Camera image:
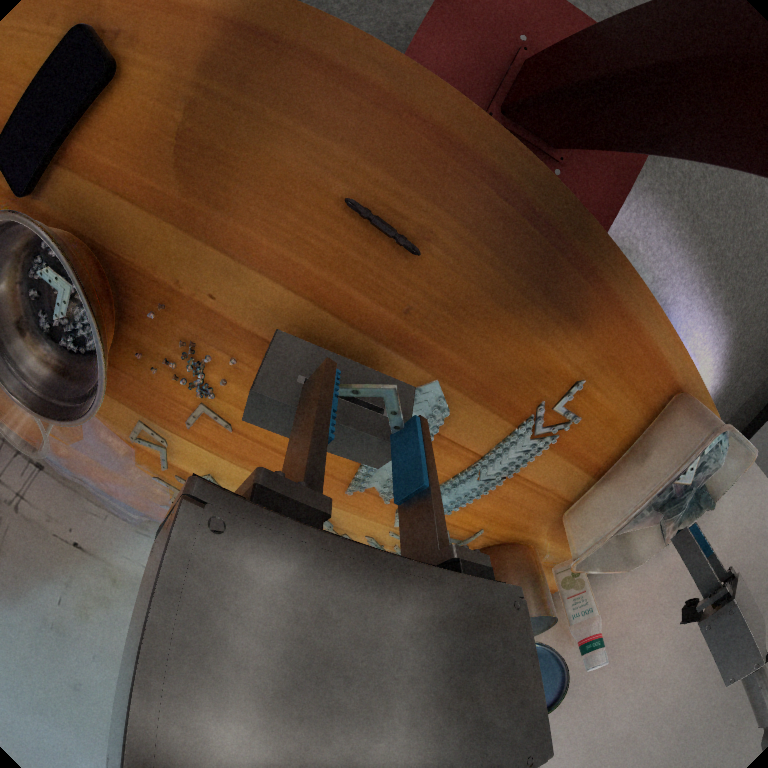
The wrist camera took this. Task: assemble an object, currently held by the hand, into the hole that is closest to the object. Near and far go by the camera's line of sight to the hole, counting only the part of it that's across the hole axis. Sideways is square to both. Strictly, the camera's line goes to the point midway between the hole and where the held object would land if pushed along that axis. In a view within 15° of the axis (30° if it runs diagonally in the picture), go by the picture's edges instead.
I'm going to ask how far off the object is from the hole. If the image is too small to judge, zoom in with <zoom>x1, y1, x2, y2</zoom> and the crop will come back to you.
<zoom>260, 360, 440, 540</zoom>
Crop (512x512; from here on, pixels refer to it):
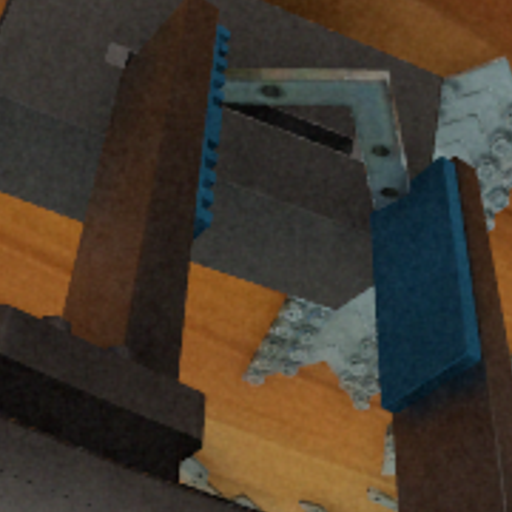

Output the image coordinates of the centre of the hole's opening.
[242, 104]

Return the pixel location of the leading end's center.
[275, 155]

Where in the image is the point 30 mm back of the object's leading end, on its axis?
[370, 88]

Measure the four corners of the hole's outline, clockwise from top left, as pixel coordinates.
[129, 50], [354, 139], [351, 156], [123, 67]

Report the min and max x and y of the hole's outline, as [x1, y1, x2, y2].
[123, 50, 354, 156]

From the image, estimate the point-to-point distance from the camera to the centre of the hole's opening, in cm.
22.4 cm

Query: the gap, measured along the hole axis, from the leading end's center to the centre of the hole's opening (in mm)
20 mm

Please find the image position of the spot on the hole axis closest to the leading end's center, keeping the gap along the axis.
[277, 60]

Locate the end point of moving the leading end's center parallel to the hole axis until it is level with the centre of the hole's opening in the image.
[238, 194]

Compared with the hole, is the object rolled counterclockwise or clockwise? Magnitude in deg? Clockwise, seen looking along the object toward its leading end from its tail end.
Clockwise, 1°

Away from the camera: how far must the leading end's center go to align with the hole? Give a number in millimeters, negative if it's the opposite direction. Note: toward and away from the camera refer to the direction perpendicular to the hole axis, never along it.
18

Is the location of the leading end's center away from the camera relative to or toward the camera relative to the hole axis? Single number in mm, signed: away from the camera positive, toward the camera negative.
-18

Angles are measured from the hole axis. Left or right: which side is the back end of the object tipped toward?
Right

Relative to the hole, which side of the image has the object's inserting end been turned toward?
Left

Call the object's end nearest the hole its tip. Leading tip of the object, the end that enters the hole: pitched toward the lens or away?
Toward the lens

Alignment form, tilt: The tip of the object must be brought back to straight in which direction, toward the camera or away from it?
The tip must be brought back 6° away from the camera.

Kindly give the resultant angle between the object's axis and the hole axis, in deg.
10°
